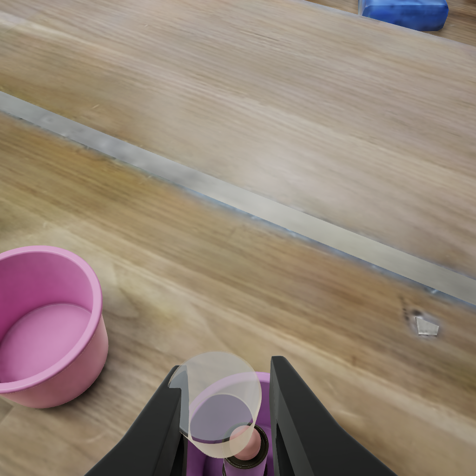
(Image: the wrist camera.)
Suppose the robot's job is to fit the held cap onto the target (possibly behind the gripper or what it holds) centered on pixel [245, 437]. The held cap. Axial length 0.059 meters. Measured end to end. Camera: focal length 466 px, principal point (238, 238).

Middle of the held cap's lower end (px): (221, 425)
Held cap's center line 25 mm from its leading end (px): (220, 414)

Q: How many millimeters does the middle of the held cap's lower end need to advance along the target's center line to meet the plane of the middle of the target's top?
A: Hard to tell from nearly end-on: probably 0 to 15 mm. A side view would help.
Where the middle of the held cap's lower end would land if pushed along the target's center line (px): (222, 429)
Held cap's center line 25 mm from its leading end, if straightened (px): (219, 400)

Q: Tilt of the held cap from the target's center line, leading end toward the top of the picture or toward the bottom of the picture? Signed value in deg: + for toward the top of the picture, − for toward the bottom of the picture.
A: 9

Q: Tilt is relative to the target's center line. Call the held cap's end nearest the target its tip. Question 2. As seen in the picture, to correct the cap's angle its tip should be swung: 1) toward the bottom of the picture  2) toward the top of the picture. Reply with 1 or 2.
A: 1

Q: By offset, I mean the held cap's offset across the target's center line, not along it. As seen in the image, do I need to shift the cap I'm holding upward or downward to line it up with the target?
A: downward
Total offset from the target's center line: 7.9 mm
